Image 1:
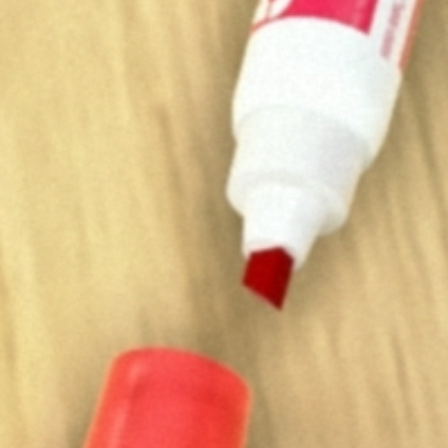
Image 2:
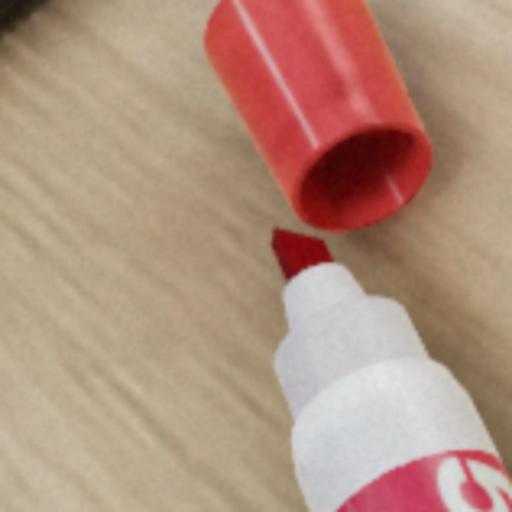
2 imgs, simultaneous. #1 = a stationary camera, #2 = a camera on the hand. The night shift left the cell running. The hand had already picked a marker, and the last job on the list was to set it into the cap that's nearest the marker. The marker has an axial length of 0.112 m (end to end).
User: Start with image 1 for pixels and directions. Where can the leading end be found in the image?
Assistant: (264, 307)

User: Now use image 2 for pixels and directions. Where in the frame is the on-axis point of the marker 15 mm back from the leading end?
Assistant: (340, 361)

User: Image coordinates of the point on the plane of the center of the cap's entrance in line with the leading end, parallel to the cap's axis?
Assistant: (262, 185)

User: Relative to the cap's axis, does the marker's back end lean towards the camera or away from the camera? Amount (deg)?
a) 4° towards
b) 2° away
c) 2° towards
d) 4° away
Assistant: d

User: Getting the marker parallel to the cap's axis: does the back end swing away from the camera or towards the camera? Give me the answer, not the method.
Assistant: towards

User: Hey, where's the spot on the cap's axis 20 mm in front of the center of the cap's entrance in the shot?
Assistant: (440, 331)

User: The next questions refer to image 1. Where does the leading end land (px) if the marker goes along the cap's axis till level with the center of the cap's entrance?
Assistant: (252, 362)

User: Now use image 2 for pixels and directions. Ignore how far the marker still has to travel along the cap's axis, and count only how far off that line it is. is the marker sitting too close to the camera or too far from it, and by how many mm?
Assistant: too close to the camera, 5.9 mm

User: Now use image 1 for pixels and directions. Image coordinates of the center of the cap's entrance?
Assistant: (181, 381)

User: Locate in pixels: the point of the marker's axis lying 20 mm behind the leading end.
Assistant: (307, 146)

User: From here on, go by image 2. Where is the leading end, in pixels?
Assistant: (284, 233)

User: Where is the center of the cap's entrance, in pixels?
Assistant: (362, 179)

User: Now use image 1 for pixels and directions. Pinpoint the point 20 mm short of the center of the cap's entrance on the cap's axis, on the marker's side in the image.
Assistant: (219, 213)

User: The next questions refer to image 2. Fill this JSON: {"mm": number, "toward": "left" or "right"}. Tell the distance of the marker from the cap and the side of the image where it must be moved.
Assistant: {"mm": 9.0, "toward": "right"}

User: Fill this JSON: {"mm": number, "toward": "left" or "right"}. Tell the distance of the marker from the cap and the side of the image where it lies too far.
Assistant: {"mm": 9.0, "toward": "left"}

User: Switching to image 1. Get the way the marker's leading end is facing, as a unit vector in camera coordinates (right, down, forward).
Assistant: [-0.26, 0.84, -0.48]
